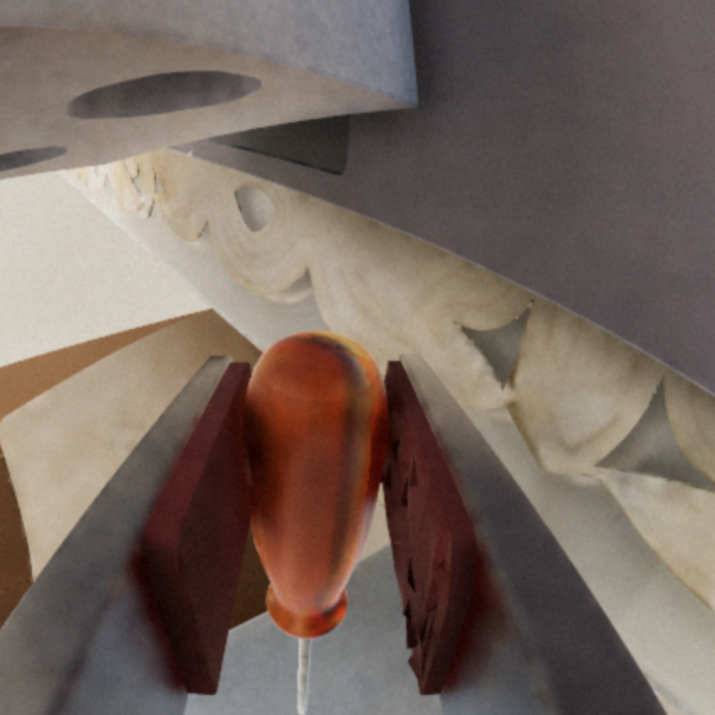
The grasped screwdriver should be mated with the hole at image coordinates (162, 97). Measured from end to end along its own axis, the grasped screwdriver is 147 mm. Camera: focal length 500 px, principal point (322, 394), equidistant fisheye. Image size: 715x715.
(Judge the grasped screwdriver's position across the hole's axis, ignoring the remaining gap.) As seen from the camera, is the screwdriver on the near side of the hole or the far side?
near
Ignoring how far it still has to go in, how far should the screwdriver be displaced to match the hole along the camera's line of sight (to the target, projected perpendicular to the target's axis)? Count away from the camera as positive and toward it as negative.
+6 mm
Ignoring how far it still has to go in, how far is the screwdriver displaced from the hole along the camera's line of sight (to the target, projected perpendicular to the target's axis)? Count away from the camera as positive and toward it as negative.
-6 mm
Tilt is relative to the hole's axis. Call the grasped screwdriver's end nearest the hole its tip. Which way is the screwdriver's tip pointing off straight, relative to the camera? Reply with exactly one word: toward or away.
toward
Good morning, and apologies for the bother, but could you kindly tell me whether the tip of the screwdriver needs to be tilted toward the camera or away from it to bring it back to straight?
Away
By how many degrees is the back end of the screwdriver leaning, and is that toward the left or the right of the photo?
4°, toward the left.
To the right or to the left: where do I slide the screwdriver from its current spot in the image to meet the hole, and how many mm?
To the left, 16 mm
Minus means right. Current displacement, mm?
-16 mm
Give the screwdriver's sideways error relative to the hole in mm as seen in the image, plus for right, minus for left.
+16 mm
